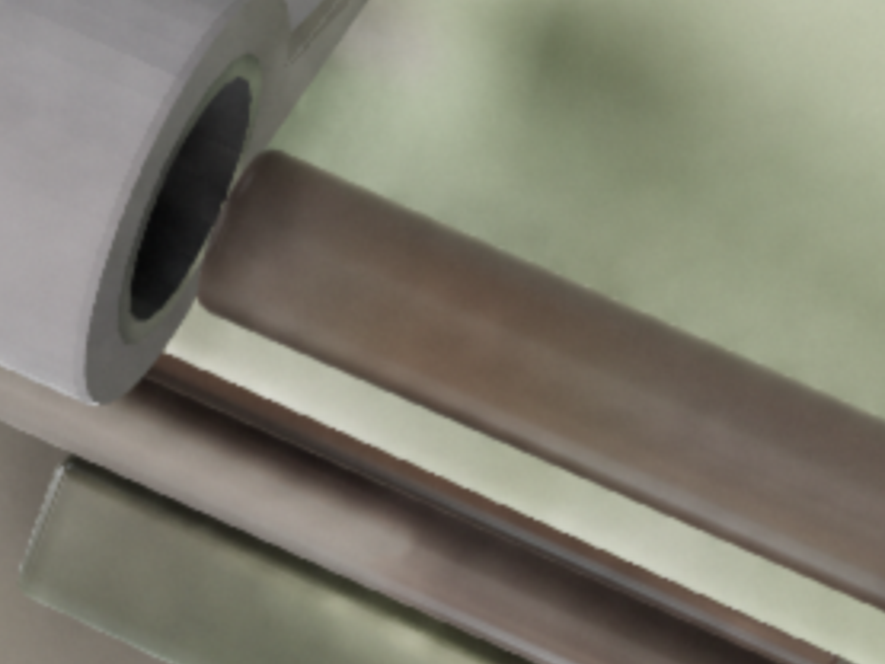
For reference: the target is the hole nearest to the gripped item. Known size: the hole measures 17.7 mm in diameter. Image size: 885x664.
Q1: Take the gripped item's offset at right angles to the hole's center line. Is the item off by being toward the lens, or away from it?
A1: Away from the lens, 2 mm.

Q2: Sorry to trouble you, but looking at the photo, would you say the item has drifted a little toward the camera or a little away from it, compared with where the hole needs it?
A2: away
